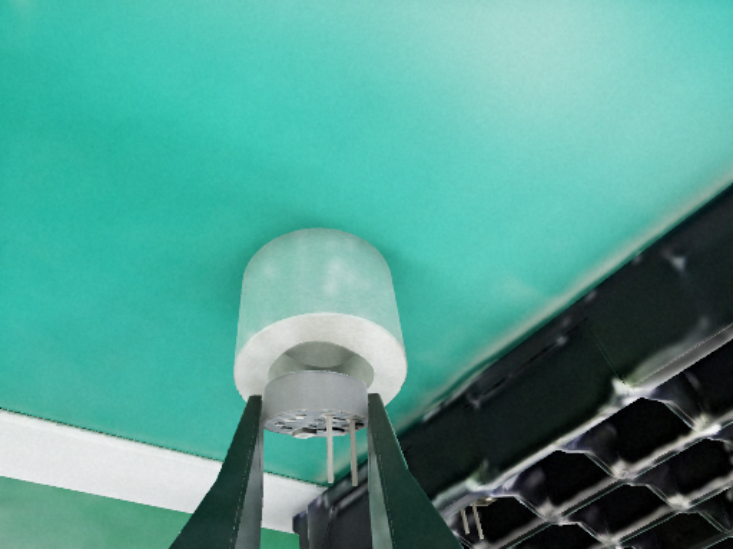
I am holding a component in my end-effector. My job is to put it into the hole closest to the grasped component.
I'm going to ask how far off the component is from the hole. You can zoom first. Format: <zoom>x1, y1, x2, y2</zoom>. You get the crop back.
<zoom>190, 249, 490, 549</zoom>
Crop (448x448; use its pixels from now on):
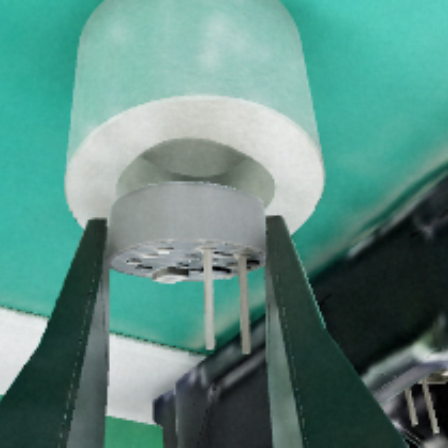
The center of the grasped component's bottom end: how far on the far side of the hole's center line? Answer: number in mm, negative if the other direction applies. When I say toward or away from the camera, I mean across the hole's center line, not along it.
-2.6
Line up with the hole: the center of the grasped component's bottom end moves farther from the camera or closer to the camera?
farther
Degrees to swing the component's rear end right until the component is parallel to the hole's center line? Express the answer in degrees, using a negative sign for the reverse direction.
1
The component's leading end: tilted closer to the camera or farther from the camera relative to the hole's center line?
closer
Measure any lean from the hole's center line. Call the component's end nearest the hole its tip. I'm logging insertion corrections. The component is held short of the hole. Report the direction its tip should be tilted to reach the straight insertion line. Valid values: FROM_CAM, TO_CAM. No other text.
FROM_CAM
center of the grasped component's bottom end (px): [188, 204]
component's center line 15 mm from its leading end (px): [189, 289]
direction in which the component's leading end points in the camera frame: [-0.06, -0.88, 0.48]
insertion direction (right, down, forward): [-0.09, -0.64, 0.76]
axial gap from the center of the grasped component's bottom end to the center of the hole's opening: 5.1 mm
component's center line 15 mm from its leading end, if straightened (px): [190, 275]
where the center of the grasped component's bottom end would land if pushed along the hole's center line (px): [187, 182]
